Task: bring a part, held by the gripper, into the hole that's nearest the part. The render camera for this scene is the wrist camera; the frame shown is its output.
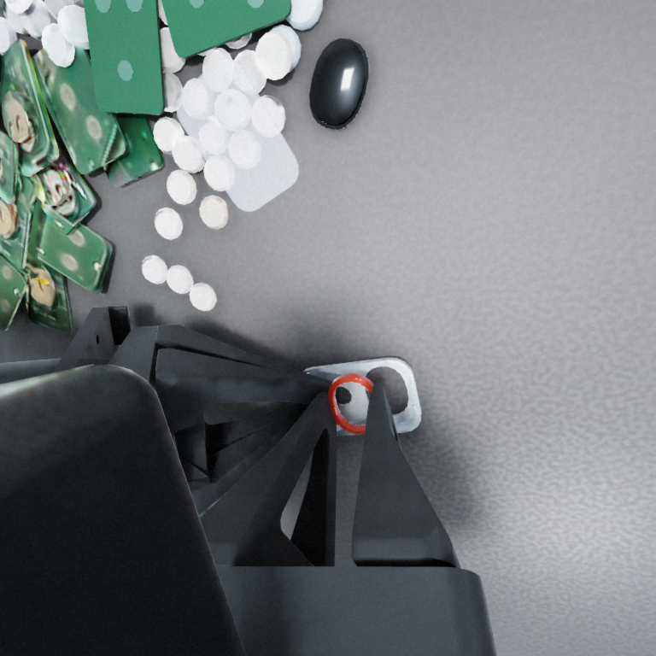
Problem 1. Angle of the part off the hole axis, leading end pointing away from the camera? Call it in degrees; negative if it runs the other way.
1
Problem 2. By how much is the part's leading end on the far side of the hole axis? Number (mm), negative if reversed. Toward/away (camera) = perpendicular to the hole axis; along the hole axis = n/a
-2.2
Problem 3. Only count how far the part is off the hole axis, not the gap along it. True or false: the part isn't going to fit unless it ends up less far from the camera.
False
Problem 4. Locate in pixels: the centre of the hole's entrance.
(357, 400)
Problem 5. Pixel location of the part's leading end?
(355, 402)
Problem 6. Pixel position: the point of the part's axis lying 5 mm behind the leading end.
(354, 408)
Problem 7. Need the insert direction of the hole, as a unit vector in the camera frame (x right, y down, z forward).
[0.26, -0.35, 0.90]
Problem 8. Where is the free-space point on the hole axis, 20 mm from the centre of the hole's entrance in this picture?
(347, 427)
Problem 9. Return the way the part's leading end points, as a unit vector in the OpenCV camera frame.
[0.21, -0.36, 0.91]
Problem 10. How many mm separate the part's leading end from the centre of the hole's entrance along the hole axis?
4.7 mm
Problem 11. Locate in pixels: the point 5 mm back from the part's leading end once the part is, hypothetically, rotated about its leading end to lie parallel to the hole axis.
(353, 408)
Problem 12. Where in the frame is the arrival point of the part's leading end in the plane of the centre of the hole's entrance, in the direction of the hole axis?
(357, 396)
